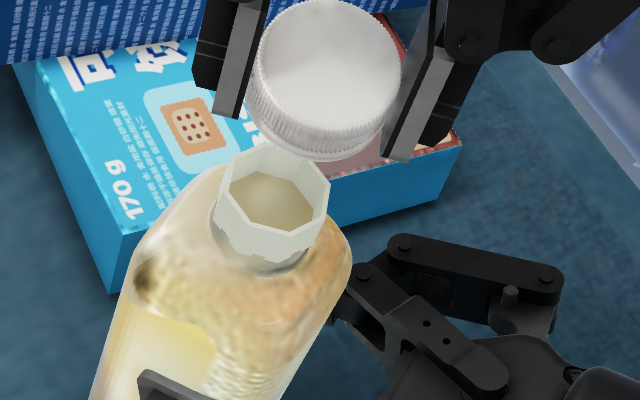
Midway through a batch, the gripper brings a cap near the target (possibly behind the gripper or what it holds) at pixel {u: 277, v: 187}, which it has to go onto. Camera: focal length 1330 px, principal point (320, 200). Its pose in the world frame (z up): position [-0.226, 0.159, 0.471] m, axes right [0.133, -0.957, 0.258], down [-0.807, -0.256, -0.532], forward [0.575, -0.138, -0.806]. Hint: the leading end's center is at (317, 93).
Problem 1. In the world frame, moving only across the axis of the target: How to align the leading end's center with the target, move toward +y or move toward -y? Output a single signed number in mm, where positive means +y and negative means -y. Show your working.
Move to the right ≈ 0.2 mm, along [-0.18, -0.98, 0.00]
Move away from the viewer ≈ -0.2 mm, along [0.98, -0.18, 0.00]
y: 0.2 × -0.98 + -0.2 × -0.18 = -0.2 mm
Answer: -0.2
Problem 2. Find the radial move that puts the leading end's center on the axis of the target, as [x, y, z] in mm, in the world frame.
[-0.2, -0.1, 0.0]
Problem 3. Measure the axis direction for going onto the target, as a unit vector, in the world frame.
[0.00, 0.00, -1.00]
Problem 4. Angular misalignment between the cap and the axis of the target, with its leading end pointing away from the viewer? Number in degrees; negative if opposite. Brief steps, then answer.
Leading end at (317, 93)
10 mm back along its center line: (324, 76)
If it were straight, that would be at (327, 69)
The difference has a component of 7.3 px toward the viewer
At about 3.1 px/mm, that's 7.3 / 3.1 = 2.4 mm
Its top leans asin(2.4 / 10) = 14° that way, so its leading end points away from the viewer
Answer: 14
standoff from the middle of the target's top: 43.2 mm
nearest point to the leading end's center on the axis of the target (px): (317, 94)
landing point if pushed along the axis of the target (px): (276, 187)
